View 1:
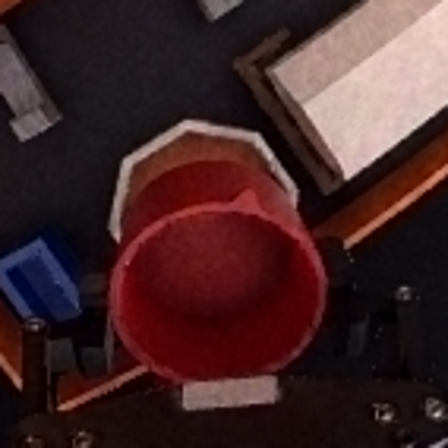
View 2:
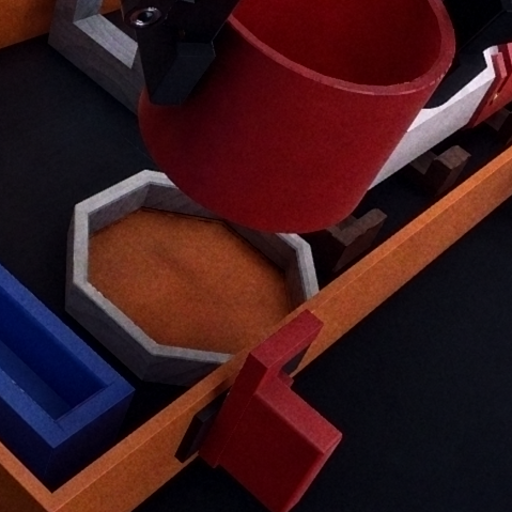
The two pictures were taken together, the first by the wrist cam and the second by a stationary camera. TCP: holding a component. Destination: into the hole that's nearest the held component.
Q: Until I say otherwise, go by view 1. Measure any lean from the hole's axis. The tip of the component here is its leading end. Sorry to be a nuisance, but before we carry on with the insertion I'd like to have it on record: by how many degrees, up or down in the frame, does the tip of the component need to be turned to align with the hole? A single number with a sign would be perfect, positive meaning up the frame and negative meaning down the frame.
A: -6°
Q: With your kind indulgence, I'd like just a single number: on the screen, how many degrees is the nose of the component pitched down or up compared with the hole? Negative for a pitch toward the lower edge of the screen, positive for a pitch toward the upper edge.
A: +6°
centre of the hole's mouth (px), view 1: (204, 212)
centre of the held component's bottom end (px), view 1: (211, 243)
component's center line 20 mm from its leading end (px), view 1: (214, 268)
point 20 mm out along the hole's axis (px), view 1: (206, 225)
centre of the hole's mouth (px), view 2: (200, 261)
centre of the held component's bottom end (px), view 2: (255, 139)
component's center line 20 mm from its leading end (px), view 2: (287, 75)
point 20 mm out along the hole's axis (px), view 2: (223, 206)
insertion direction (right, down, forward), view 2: [-0.29, 0.65, 0.70]
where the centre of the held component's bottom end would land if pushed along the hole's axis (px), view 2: (203, 262)
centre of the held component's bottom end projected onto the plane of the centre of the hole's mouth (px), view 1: (205, 213)
